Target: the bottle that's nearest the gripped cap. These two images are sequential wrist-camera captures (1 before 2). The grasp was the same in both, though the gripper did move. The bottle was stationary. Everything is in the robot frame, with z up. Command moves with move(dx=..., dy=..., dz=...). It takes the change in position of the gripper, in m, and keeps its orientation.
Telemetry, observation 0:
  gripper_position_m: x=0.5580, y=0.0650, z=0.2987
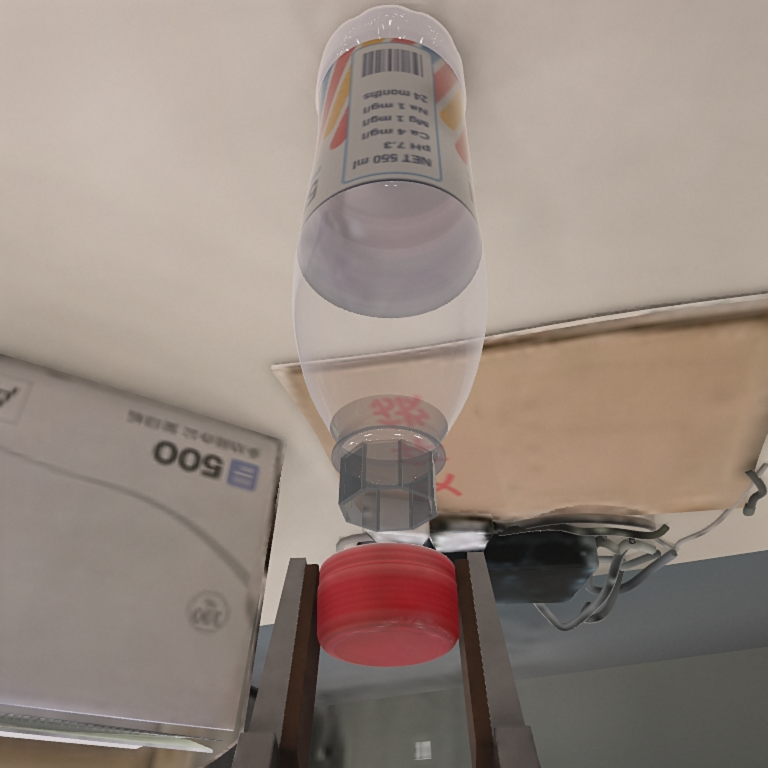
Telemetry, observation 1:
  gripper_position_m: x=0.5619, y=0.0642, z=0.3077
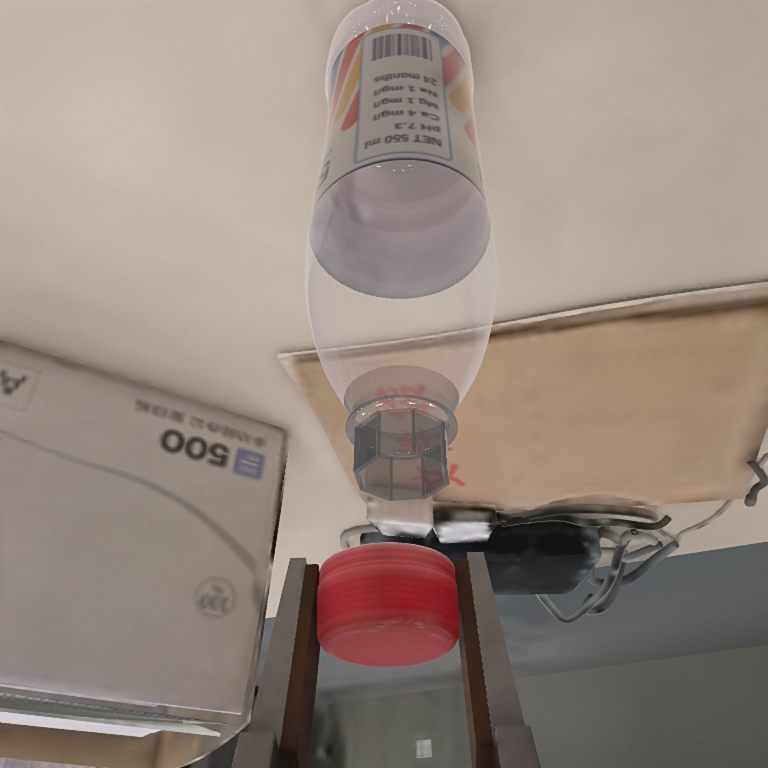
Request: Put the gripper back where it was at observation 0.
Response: move(dx=-0.0039, dy=0.0008, dz=-0.0090)
